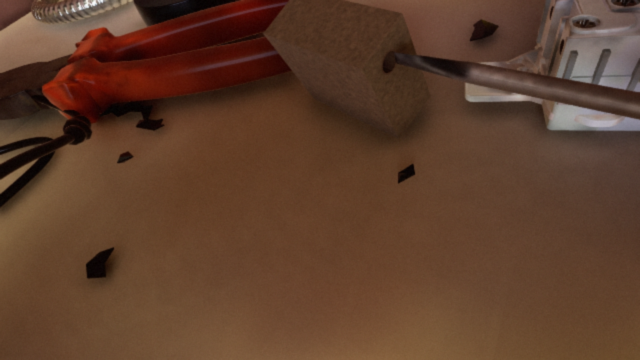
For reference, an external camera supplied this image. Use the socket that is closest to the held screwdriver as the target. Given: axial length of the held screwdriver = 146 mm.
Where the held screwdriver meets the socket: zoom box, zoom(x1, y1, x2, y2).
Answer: zoom(370, 0, 530, 160)
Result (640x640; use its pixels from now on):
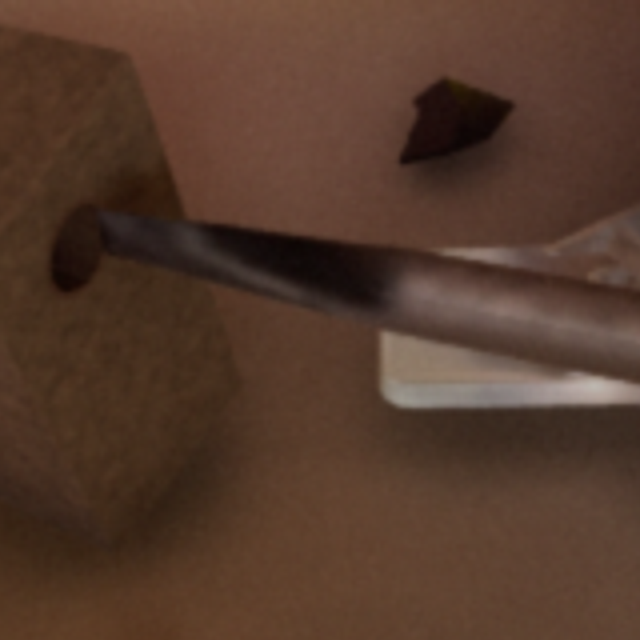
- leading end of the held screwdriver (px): (103, 232)
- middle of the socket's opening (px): (79, 248)
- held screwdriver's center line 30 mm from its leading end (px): (584, 327)
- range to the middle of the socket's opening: 10.7 cm
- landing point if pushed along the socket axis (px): (75, 223)
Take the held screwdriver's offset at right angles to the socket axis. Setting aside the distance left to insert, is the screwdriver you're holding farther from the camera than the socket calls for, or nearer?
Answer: Nearer
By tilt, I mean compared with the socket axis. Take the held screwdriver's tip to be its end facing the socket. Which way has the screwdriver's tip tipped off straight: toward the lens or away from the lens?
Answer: Toward the lens, by 7°.
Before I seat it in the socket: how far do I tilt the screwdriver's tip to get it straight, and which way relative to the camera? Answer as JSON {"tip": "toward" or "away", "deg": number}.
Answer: {"tip": "away", "deg": 7}
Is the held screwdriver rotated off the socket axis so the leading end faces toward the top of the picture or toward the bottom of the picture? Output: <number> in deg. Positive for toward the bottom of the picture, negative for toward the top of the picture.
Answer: +5
